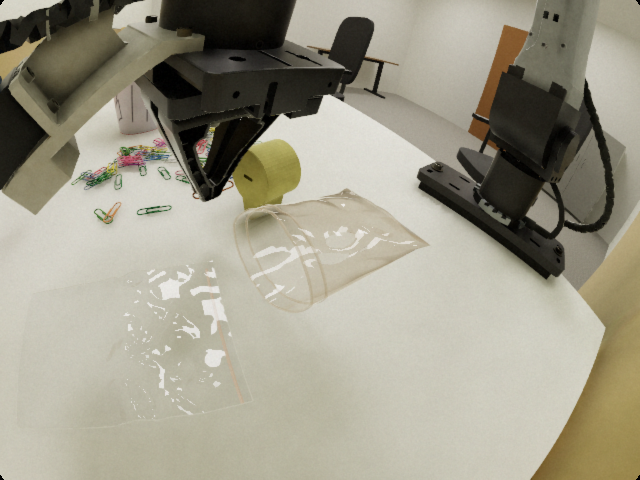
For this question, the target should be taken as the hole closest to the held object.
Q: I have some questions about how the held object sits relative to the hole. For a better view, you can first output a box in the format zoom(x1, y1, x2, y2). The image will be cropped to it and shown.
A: zoom(180, 130, 280, 230)
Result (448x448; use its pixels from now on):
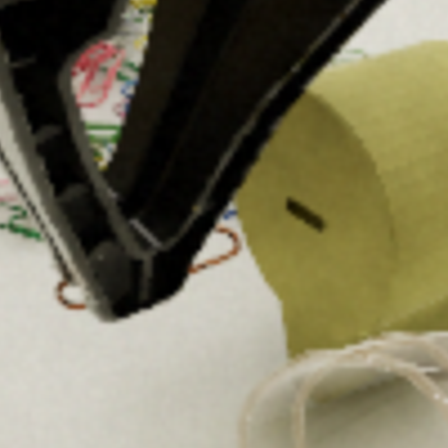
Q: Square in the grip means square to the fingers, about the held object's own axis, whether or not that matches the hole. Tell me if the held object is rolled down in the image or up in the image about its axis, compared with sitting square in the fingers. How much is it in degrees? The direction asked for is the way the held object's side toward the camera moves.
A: Unclear from this view: somewhere between 17° up and 21° down. I'd look again from closer, or from another side.
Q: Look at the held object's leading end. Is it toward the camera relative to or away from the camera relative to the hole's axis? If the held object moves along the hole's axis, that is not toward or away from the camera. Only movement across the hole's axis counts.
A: away
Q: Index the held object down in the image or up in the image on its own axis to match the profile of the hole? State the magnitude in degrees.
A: Unclear from this view: somewhere between 36° up and 1° down. A closer look or another angle would help.
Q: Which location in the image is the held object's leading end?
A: (236, 234)
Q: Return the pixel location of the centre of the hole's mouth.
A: (305, 215)
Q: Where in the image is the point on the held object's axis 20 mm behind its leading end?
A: (126, 276)
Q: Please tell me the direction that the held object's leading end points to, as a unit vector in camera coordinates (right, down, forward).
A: [0.63, -0.41, 0.66]
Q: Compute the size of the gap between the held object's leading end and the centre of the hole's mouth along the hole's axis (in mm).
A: 11.0 mm
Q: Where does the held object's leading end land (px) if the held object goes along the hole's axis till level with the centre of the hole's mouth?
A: (293, 212)
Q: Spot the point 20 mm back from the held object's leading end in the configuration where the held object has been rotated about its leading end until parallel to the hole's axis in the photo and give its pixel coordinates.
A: (127, 280)
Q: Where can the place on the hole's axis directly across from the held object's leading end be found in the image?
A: (248, 237)
